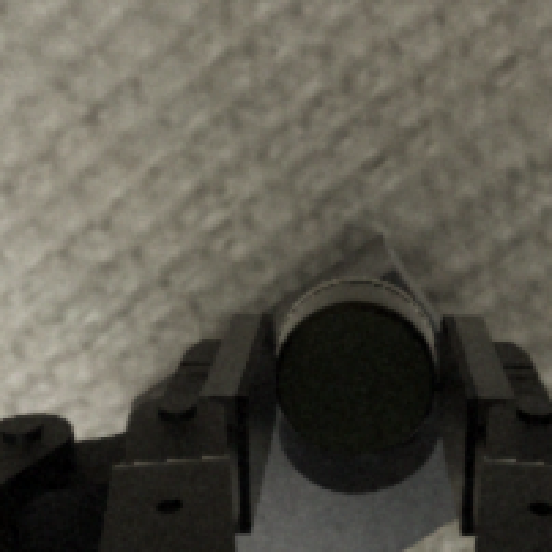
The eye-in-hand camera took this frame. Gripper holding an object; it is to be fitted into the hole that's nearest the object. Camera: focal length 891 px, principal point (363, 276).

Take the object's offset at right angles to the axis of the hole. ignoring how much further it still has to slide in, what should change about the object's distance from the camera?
make it farther

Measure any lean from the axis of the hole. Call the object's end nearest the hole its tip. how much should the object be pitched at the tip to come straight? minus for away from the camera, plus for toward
+8°

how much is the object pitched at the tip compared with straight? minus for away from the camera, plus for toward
-8°

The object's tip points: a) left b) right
b
